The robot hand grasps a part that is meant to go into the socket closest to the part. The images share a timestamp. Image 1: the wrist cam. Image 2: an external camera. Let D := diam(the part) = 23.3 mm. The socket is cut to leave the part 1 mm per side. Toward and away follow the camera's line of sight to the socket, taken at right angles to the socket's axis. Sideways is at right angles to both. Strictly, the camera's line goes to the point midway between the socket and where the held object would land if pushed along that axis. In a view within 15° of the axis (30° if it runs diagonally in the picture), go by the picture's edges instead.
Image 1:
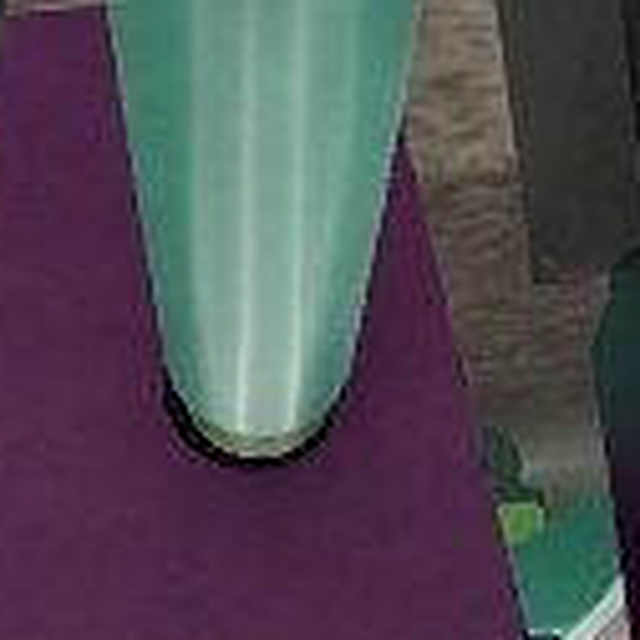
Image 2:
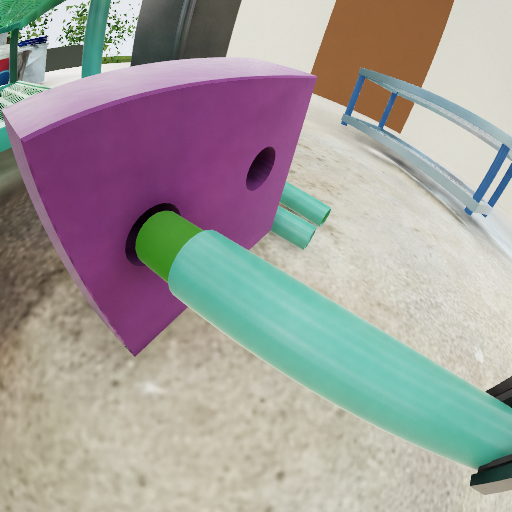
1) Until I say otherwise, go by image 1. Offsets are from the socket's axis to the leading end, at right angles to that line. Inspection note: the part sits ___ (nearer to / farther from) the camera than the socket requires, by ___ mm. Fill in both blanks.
Nearer to, 2 mm
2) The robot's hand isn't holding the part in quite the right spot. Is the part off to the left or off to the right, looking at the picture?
It's off to the right.
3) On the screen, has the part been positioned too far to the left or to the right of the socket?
It has been positioned too far to the right.
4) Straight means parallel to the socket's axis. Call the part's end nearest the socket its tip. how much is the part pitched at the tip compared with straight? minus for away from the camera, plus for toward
-4°
